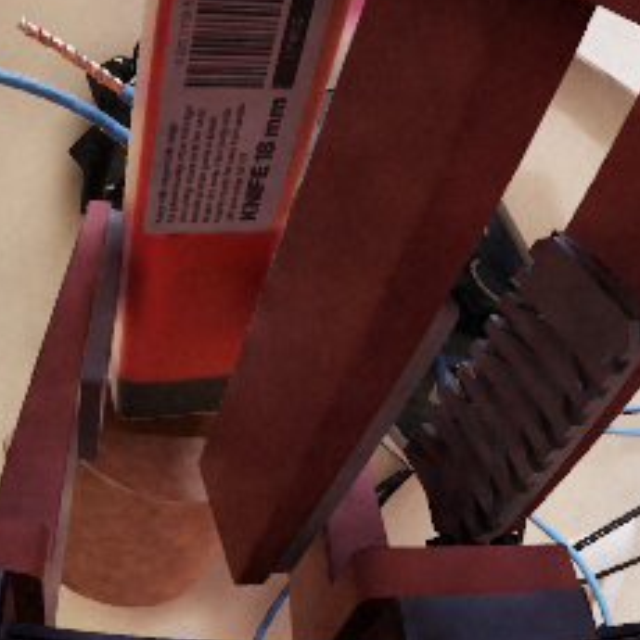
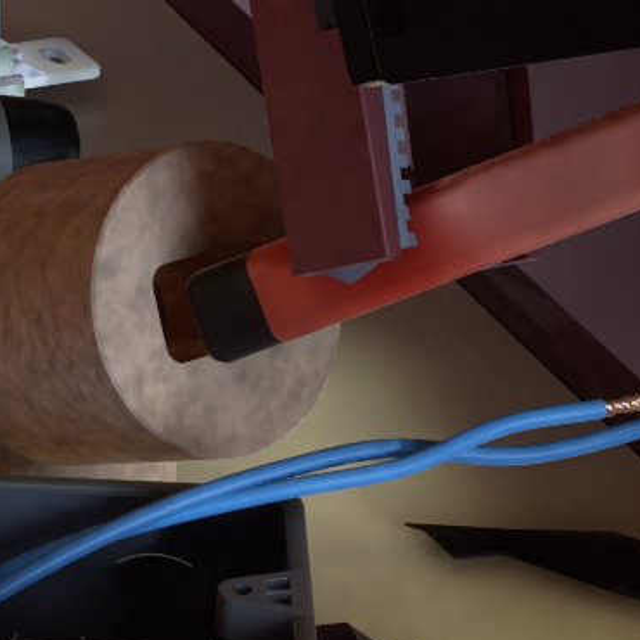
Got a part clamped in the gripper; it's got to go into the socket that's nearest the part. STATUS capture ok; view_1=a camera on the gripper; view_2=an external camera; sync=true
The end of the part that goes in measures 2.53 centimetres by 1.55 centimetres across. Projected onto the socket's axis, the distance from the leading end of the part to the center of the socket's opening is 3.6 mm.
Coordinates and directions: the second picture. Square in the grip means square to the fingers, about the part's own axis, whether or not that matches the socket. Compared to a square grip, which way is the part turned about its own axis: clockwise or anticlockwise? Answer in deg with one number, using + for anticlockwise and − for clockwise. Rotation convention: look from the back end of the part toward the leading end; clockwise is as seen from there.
+13

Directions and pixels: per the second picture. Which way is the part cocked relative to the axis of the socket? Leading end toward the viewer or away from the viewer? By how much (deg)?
10° toward

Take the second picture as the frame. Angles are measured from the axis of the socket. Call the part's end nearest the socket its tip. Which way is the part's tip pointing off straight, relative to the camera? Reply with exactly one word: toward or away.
toward

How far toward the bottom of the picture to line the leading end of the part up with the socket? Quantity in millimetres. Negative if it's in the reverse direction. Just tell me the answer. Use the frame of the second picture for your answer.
-2

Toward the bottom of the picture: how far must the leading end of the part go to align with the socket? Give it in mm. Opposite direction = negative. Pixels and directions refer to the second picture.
-2

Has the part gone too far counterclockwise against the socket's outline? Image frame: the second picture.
Yes

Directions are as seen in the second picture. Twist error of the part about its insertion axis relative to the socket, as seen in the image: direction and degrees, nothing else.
counterclockwise 2°
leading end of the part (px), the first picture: (168,391)
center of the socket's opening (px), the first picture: (165,408)
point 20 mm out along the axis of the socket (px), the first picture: (192,341)
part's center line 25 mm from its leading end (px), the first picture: (182,318)
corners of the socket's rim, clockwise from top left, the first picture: (102,377), (212,386), (229,439), (112,432)
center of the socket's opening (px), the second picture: (221,299)
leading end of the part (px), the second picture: (237,308)
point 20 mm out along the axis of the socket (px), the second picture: (299,291)
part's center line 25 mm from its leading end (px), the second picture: (351,264)
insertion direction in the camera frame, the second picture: [-0.61, 0.05, 0.79]
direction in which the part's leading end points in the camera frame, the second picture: [-0.71, 0.27, 0.65]
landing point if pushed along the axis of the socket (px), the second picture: (223,309)
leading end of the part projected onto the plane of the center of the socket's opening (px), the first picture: (163,402)
